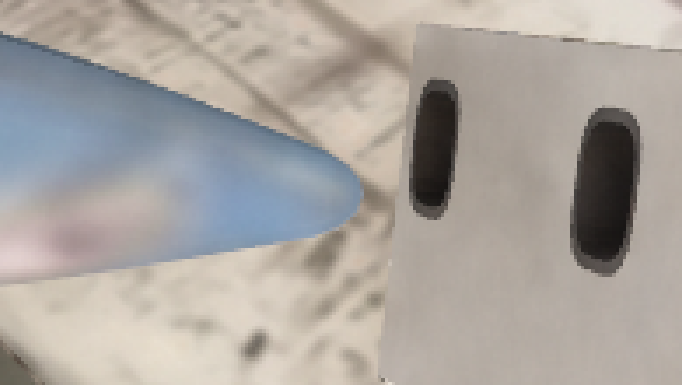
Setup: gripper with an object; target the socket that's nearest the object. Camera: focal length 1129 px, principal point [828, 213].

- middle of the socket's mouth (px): [604, 191]
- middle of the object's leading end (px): [358, 196]
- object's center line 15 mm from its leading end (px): [165, 177]
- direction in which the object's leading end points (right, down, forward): [0.63, 0.08, 0.77]
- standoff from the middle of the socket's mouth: 25 mm
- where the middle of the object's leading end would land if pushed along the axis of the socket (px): [601, 206]
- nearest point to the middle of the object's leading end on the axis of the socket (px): [361, 177]
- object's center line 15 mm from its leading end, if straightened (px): [162, 187]

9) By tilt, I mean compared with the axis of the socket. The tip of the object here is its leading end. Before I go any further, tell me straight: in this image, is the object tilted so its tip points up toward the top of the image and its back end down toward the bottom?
No

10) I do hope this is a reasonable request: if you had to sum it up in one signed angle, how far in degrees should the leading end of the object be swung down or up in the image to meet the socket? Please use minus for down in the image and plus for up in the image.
+3°

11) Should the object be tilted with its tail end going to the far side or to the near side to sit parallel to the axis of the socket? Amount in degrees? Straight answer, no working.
2° to the far side
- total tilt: 3°
